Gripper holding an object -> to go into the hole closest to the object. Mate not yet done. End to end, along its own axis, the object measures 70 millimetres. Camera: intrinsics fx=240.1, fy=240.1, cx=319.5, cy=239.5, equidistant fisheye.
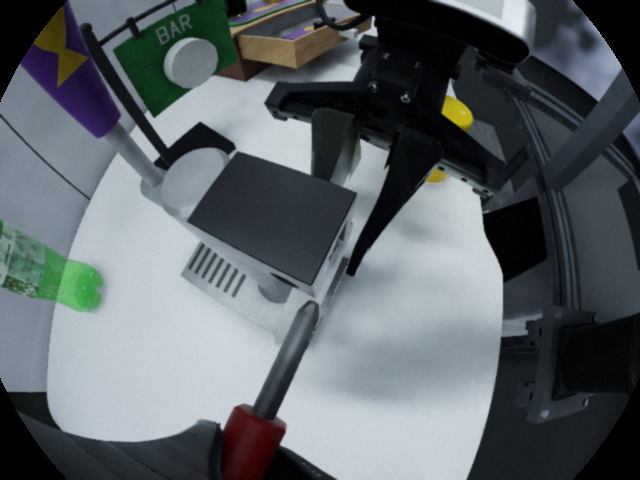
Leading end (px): [314, 302]
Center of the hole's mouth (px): [285, 279]
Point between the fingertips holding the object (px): [233, 456]
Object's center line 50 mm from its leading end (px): [240, 461]
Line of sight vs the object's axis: 74.4°
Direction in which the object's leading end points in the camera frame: [0.37, -0.78, 0.50]
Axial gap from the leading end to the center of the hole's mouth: 1.7 mm
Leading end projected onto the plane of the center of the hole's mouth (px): [316, 296]
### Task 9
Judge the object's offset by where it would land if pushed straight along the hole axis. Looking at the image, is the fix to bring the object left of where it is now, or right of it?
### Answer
The fix is to bring it left.
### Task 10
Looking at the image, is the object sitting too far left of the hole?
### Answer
No
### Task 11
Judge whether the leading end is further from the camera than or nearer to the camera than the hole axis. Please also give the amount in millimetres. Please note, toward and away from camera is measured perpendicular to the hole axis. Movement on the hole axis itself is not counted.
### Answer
Further, 2.9 mm
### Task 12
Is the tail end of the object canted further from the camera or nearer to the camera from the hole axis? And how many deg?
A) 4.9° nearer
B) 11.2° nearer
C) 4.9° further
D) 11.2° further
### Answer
B
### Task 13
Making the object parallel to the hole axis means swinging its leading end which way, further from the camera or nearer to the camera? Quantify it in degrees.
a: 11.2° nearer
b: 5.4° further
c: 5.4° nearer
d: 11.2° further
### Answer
a
